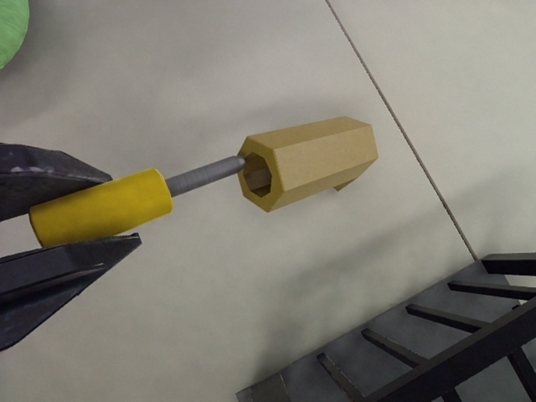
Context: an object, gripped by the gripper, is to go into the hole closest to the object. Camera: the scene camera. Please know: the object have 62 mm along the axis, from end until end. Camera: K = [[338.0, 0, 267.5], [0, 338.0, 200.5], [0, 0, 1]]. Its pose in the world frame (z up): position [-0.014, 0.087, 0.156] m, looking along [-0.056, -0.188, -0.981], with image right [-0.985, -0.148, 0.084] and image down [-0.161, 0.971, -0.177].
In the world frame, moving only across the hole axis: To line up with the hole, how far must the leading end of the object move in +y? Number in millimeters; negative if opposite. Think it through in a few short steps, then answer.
Move down in the image ≈ 5.7 mm, along [-0.42, 0.87, -0.25]
Move away from the camera ≈ -1.7 mm, along [0.53, 0.02, -0.85]
y: 5.7 × 0.87 + -1.7 × 0.02 = 4.9 mm
Final answer: 4.9

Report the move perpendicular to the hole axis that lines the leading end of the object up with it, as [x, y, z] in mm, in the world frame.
[-3.3, 5.0, 0.0]

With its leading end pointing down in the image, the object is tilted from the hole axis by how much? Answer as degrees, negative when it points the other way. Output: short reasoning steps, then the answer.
Leading end at (243, 161)
50 mm back along its center line: (88, 217)
If it were straight, that would be at (85, 202)
The difference has a component of 15.1 px down in the image
At about 3.81 px/mm, that's 15.1 / 3.81 = 4.0 mm
Its tail end leans asin(4.0 / 50) = 5° that way, so its leading end points up in the image
Final answer: -5

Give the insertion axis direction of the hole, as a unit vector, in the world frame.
[-0.73, -0.49, -0.47]

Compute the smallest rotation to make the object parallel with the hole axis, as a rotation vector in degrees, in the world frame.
[7, -9, -1]

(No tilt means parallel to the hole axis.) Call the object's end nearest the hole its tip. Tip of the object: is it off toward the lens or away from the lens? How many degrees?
Toward the lens, 10°

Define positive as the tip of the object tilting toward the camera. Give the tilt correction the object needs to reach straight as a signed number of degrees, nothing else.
-10

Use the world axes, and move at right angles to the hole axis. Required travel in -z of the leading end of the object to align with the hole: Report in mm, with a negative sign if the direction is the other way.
0.0

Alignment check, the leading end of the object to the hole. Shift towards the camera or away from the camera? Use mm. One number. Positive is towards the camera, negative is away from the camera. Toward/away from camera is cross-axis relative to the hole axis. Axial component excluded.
1.7

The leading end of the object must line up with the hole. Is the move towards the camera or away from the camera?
Towards
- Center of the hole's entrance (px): (256, 175)
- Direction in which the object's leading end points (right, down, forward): [0.83, -0.36, 0.43]
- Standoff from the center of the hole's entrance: 2.7 mm
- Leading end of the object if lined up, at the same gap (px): (250, 177)
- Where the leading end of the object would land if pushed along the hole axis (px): (249, 159)
